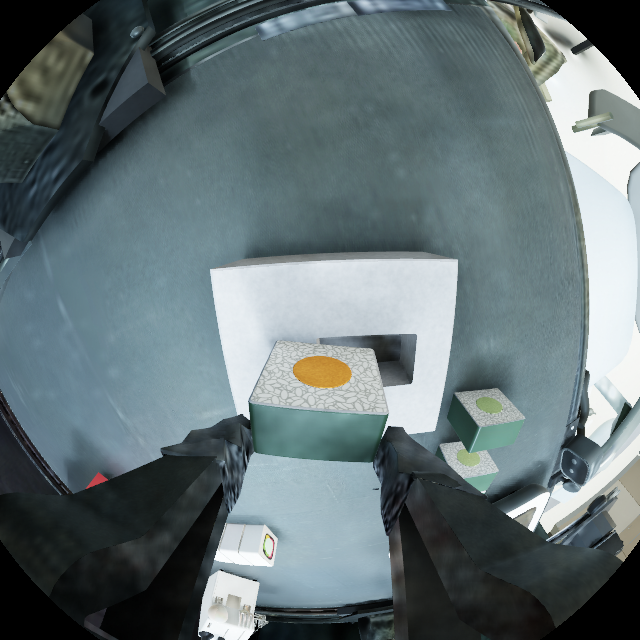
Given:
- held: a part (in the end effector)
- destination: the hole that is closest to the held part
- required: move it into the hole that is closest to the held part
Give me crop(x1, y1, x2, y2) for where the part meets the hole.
crop(150, 160, 520, 530)
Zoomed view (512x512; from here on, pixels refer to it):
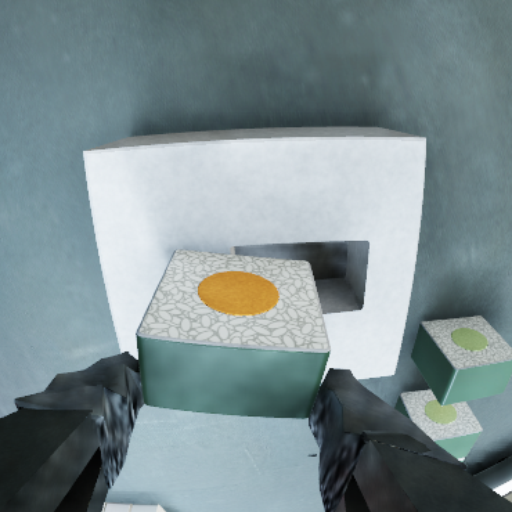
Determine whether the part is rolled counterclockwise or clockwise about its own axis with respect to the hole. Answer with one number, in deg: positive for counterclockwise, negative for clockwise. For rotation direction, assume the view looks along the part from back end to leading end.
-7
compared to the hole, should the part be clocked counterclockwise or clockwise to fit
counterclockwise
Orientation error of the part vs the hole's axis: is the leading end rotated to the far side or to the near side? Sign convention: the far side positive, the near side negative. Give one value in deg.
-4
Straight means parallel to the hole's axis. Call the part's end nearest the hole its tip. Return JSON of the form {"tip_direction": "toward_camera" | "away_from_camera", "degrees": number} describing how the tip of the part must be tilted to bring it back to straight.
{"tip_direction": "away_from_camera", "degrees": 4}
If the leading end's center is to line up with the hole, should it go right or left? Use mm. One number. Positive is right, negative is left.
18
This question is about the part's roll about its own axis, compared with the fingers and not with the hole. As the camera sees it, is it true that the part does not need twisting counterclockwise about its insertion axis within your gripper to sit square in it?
Yes
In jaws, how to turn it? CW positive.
+2°
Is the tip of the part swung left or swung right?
It's swung right.
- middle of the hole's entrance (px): (301, 280)
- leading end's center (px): (239, 286)
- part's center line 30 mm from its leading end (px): (233, 359)
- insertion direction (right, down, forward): [0.03, -0.31, 0.95]
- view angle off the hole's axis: 28 degrees
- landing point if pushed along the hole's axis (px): (239, 285)
